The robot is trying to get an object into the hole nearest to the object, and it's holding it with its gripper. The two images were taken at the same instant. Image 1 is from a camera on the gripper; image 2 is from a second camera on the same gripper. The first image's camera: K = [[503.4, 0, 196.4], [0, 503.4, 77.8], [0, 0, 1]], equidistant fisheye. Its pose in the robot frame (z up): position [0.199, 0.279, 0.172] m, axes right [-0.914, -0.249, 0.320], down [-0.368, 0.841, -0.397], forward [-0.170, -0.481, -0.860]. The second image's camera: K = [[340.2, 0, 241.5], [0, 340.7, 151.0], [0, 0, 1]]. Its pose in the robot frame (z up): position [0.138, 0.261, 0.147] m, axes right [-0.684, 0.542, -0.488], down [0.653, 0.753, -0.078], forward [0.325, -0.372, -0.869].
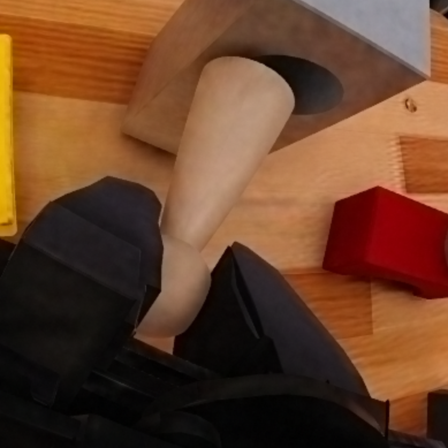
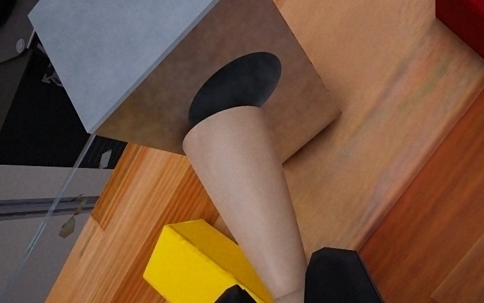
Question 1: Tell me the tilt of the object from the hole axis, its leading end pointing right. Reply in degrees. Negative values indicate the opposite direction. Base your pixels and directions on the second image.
11
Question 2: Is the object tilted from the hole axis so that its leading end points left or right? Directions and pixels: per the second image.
Right
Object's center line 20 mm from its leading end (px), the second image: (254, 201)
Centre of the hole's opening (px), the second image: (236, 96)
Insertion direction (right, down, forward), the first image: [0.25, -0.84, 0.48]
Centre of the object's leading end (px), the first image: (247, 91)
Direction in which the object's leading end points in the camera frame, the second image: [-0.37, -0.85, 0.38]
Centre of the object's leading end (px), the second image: (225, 133)
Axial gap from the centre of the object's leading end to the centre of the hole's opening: 4.0 mm
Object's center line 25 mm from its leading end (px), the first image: (208, 178)
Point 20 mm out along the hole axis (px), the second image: (282, 156)
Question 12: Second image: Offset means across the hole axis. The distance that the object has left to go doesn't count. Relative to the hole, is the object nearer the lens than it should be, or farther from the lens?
Farther
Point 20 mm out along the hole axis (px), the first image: (272, 162)
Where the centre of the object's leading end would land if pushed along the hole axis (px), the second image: (217, 122)
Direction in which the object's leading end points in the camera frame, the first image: [0.38, -0.73, 0.57]
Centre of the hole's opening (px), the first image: (287, 87)
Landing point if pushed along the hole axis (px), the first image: (250, 77)
